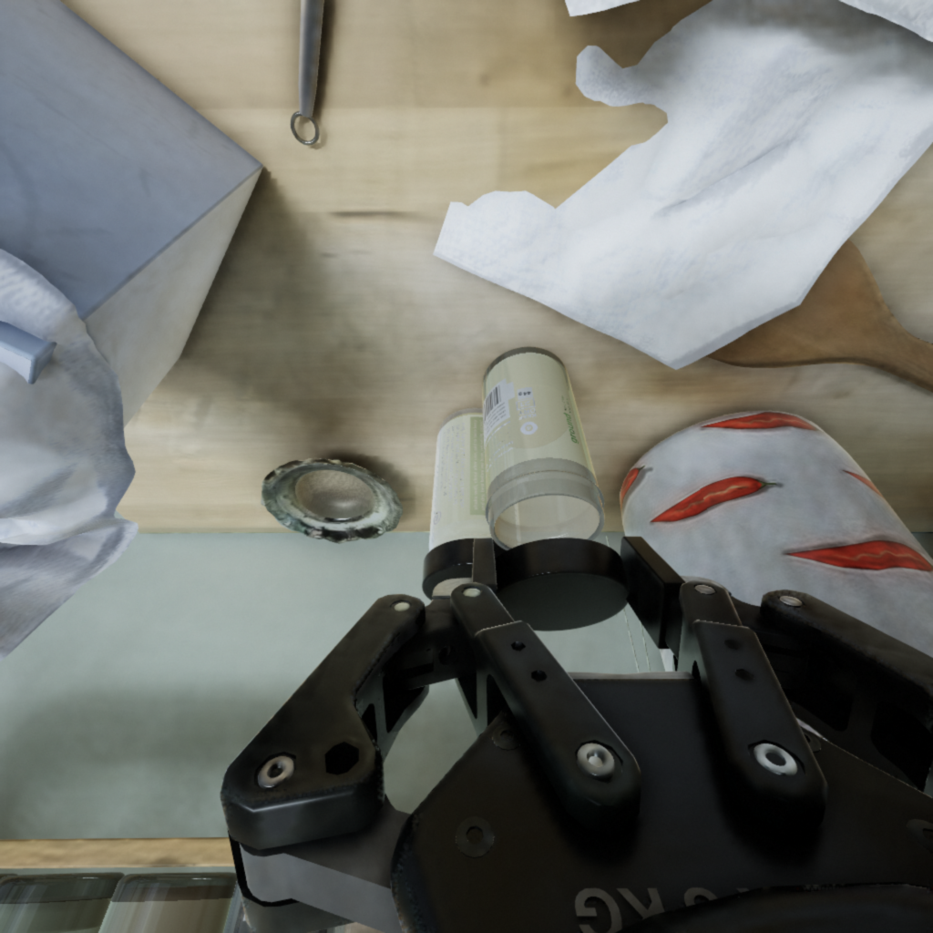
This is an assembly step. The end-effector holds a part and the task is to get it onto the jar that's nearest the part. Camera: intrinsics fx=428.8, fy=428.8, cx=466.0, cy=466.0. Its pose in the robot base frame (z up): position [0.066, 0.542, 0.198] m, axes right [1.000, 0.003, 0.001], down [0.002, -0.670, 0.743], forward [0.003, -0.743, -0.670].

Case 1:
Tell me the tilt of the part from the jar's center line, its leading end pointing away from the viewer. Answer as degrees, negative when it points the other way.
-1
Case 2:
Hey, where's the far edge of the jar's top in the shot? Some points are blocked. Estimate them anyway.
(550, 557)
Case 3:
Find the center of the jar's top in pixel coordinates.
(546, 528)
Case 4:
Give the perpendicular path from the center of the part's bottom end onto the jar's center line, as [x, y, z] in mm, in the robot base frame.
[-0.7, 3.8, 0.0]
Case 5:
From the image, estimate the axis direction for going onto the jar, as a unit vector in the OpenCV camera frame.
[0.00, -0.74, 0.67]
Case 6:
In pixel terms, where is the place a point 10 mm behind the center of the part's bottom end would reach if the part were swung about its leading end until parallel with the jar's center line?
(556, 598)
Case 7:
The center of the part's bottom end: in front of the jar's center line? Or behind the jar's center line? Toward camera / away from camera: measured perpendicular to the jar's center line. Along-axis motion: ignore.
Behind
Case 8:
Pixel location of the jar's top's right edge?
(606, 521)
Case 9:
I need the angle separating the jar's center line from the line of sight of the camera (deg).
57°
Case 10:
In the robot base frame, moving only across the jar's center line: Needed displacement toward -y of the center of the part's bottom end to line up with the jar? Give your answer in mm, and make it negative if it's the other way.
-3.8
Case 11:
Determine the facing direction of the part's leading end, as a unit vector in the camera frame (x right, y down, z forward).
[-0.01, -0.75, 0.66]
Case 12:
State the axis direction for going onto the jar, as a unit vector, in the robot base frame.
[0.00, 0.00, -1.00]
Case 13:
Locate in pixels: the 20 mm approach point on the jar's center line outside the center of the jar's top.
(553, 572)
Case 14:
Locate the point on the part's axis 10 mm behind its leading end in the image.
(556, 598)
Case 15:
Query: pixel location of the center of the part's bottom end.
(553, 573)
